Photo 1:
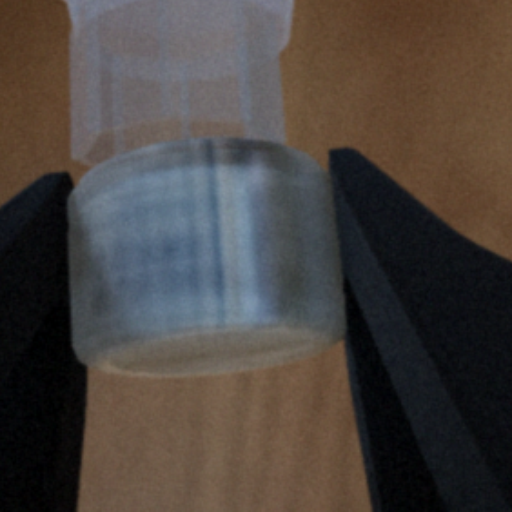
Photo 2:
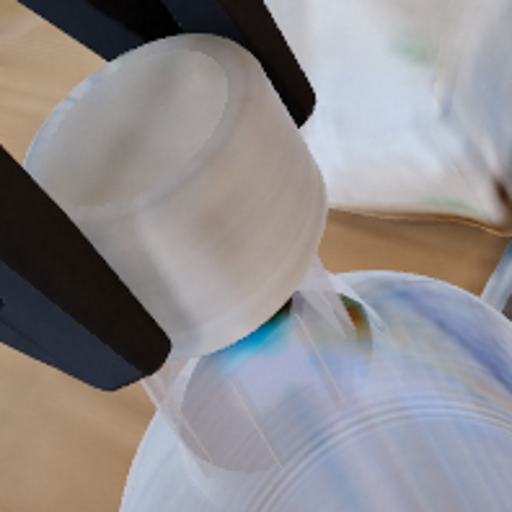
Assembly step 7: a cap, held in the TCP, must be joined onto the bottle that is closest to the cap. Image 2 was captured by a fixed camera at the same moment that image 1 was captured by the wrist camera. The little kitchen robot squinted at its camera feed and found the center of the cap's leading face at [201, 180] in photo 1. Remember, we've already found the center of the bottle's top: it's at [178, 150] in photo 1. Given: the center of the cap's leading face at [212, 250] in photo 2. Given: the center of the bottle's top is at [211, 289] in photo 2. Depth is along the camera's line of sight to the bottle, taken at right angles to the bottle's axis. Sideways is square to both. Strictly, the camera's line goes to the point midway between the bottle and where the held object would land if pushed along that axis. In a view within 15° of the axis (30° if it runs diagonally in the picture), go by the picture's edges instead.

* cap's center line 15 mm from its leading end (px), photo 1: [210, 313]
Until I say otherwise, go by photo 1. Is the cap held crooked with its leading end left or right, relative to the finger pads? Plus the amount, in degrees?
left, 1 deg
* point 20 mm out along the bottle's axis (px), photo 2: [139, 163]
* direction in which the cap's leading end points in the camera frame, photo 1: [-0.09, -0.92, 0.39]
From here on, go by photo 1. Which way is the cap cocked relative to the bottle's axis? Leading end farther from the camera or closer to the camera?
farther
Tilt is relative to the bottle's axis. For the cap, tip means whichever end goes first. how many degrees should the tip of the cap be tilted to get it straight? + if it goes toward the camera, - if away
+4°
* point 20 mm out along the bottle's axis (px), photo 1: [187, 330]
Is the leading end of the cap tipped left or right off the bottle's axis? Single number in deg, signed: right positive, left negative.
-1
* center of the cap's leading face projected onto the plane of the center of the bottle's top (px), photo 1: [199, 149]
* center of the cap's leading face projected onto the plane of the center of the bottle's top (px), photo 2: [224, 271]
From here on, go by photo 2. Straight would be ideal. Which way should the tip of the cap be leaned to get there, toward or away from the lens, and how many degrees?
Away from the lens, 4°
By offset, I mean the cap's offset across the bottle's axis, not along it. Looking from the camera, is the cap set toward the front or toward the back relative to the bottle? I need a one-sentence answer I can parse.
It is set toward the back.
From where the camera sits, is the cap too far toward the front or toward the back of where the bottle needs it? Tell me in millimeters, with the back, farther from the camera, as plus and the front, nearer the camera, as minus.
+1.0 mm
